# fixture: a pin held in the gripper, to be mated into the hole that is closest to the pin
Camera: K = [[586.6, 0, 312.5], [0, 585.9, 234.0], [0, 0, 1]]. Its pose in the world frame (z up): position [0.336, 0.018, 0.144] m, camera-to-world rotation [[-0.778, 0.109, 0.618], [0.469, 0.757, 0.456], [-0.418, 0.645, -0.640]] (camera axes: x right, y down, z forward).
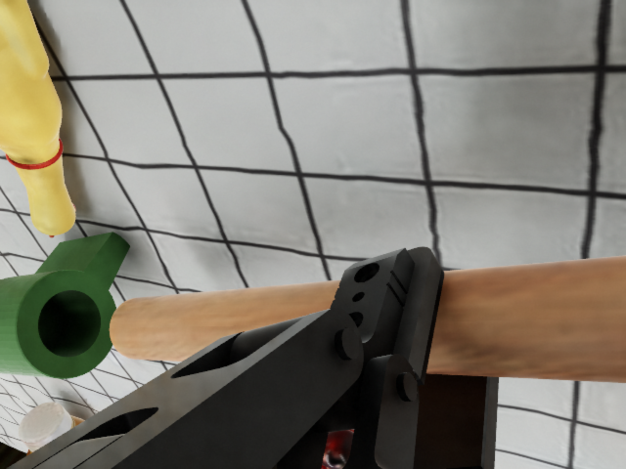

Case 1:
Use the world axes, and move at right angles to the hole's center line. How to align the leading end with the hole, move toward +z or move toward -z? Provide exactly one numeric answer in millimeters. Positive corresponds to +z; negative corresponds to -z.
6.9
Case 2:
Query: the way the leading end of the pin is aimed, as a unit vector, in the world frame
[0.99, 0.08, -0.07]
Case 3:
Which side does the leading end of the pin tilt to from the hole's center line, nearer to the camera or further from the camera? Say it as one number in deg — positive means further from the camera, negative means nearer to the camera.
6.1
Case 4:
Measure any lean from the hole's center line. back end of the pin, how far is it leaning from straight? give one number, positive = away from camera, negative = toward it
-6.1°
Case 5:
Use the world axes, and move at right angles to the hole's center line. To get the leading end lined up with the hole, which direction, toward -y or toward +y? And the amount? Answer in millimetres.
11.2 mm -y
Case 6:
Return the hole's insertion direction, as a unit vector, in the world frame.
[1.00, 0.00, 0.00]
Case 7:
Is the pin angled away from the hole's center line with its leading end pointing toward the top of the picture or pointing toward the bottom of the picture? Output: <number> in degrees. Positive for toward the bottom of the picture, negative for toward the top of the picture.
0.1
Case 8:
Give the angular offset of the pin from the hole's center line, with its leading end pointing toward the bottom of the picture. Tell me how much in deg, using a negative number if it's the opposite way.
0.1
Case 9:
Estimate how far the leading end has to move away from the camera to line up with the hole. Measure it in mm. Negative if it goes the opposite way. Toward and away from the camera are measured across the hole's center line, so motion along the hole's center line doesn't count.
-12.9
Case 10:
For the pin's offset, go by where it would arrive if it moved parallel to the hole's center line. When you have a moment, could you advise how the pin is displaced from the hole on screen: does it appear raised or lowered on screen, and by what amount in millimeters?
Lowered, 2.7 mm
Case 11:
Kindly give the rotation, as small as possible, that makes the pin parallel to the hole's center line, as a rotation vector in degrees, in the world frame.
[0, -4, -5]
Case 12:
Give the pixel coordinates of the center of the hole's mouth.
x=70, y=323
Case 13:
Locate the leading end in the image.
x=136, y=328
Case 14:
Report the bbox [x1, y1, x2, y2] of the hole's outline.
[38, 290, 100, 357]
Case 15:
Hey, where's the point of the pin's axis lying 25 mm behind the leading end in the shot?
x=168, y=327
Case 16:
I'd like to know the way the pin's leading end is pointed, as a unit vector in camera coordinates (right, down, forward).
[-0.71, 0.12, 0.70]
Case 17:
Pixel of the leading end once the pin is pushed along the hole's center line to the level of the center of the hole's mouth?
x=96, y=328
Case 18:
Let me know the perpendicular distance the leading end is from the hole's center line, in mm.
13.1
